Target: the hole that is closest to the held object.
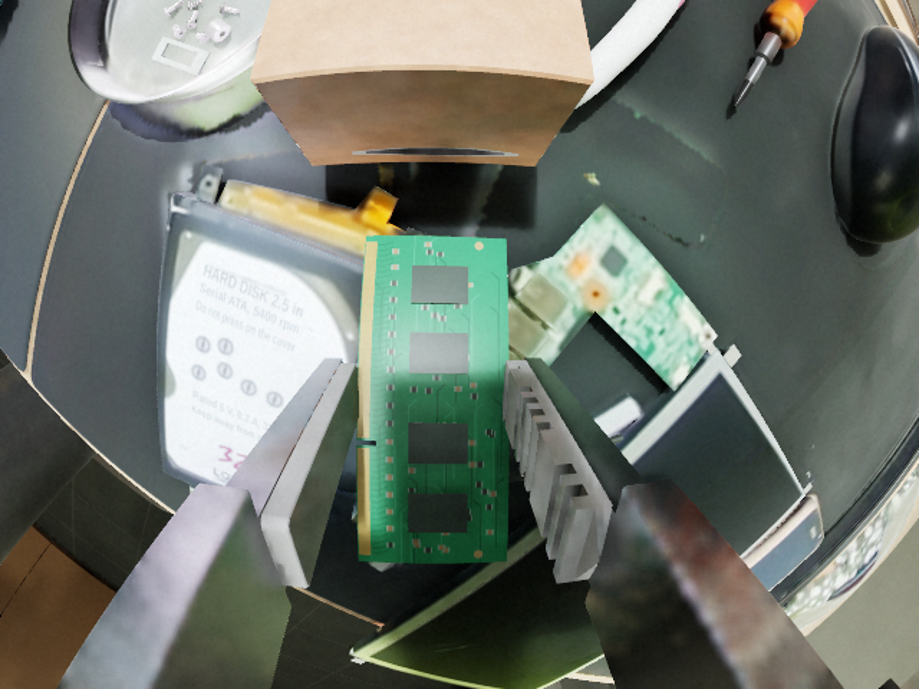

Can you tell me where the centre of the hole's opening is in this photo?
(435, 151)
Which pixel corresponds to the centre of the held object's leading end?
(436, 237)
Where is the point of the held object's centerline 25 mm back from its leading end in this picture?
(433, 353)
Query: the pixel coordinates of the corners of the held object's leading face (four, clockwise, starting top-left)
(366, 235), (506, 239), (505, 240), (366, 237)
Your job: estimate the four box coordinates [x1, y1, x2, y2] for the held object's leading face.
[366, 235, 506, 240]
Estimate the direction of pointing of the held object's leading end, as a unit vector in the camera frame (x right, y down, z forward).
[0.01, -0.99, 0.16]
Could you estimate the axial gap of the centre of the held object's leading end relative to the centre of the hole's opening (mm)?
19.9
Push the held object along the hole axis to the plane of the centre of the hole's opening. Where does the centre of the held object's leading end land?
(437, 152)
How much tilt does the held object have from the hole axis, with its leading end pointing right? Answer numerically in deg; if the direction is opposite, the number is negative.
1.0
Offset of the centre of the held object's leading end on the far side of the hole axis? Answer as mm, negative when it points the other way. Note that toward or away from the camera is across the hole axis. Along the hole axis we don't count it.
0.4
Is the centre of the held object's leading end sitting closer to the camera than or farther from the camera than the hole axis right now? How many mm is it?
0.4 mm farther
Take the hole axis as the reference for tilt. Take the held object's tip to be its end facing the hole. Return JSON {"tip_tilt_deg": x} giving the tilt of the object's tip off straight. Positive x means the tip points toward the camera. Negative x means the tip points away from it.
{"tip_tilt_deg": -11.8}
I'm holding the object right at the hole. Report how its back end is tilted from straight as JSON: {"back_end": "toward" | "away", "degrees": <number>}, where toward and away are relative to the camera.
{"back_end": "toward", "degrees": 11.8}
